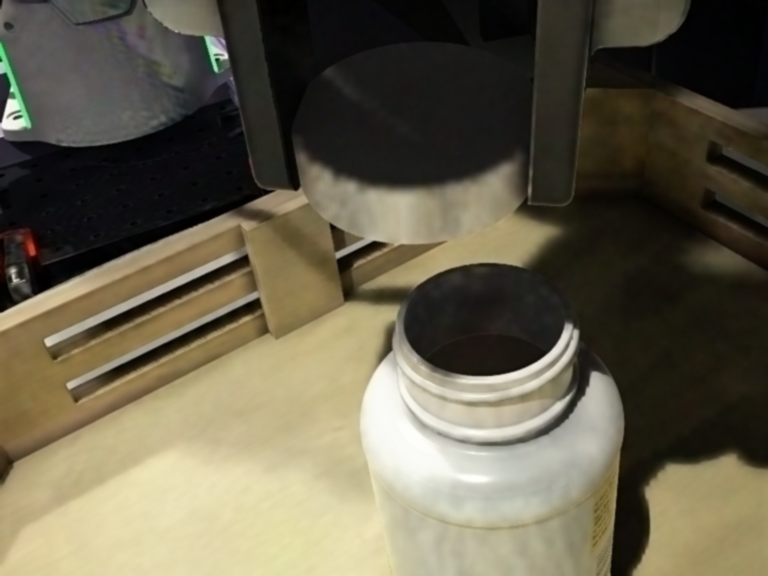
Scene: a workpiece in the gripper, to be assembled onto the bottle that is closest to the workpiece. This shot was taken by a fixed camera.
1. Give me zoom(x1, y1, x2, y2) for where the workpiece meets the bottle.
zoom(190, 0, 650, 460)
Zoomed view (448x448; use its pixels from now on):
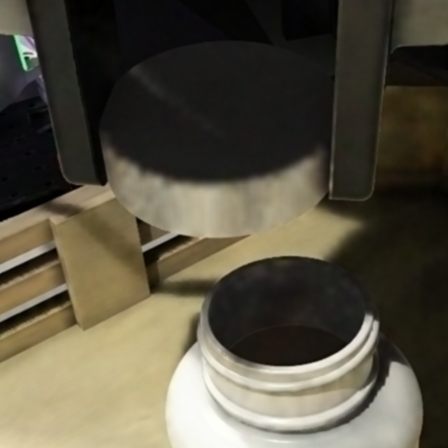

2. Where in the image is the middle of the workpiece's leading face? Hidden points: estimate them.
[222, 157]

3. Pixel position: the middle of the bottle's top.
[285, 309]

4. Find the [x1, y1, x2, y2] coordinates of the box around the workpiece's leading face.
[106, 90, 340, 238]

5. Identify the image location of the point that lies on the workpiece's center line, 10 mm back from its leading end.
[219, 110]

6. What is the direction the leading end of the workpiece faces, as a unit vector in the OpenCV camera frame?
[0.08, 0.68, 0.72]

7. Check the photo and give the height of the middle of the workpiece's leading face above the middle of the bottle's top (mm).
38.3

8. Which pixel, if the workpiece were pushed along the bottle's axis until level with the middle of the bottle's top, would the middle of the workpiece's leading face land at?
[239, 317]

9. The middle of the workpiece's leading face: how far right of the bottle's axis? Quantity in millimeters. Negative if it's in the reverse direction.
-9.4

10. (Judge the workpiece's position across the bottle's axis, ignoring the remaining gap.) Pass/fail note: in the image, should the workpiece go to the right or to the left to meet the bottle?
To the right

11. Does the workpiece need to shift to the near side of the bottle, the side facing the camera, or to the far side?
far

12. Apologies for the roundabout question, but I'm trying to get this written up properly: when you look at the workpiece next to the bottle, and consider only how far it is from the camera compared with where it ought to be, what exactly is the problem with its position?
It's too close to the camera

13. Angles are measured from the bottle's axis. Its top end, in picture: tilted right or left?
right

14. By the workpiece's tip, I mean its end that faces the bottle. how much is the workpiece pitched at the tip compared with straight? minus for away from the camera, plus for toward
-6°

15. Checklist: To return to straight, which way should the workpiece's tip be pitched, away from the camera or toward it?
The tip should be pitched 6° toward the camera.

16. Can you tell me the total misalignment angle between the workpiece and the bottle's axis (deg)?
7
